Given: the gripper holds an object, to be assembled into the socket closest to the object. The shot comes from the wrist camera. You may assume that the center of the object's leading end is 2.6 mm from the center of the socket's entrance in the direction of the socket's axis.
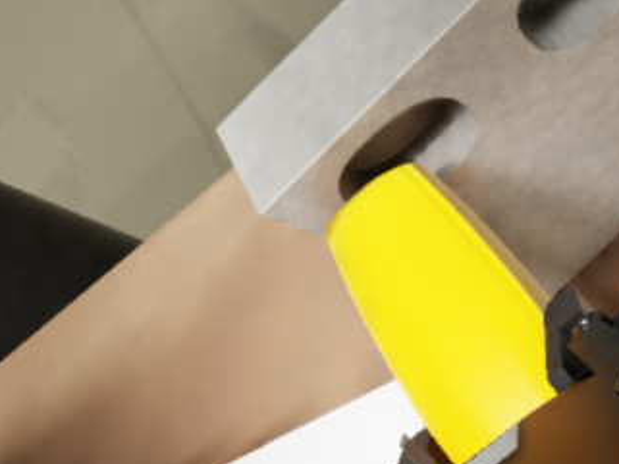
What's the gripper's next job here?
Swing the object's rear end 3° left and 13° to the near side, pivoting on its leading end. Shift the object 11 mm right. Then slide it straight in.
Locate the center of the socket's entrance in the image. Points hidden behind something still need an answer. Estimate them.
(410, 157)
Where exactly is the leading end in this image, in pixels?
(371, 194)
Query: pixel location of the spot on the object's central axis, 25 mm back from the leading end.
(437, 286)
